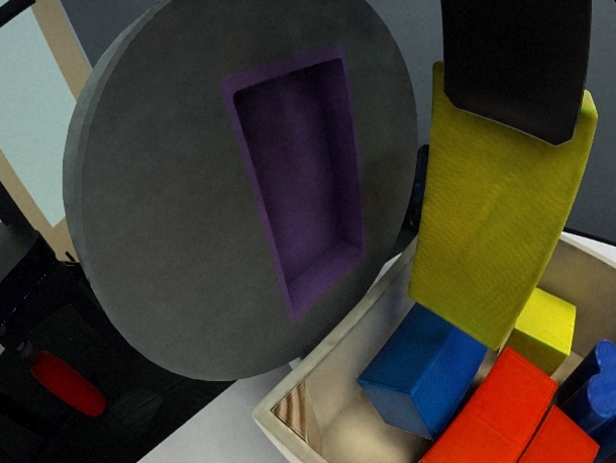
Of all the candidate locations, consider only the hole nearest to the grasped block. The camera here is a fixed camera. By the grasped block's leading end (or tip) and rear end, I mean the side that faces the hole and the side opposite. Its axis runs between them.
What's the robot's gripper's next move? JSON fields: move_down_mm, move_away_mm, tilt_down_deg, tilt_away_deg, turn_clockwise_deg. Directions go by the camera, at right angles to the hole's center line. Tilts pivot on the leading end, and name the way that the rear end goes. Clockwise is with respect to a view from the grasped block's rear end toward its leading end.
{"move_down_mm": 13.5, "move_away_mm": -14.0, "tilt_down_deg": -3, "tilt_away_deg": -2, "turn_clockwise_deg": -3}

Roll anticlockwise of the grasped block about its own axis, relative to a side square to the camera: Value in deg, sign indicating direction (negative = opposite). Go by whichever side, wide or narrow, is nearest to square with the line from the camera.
26.9
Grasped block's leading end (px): (446, 178)
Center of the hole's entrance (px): (319, 193)
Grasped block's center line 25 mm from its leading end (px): (541, 223)
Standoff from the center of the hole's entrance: 25.8 mm
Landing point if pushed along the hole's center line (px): (361, 154)
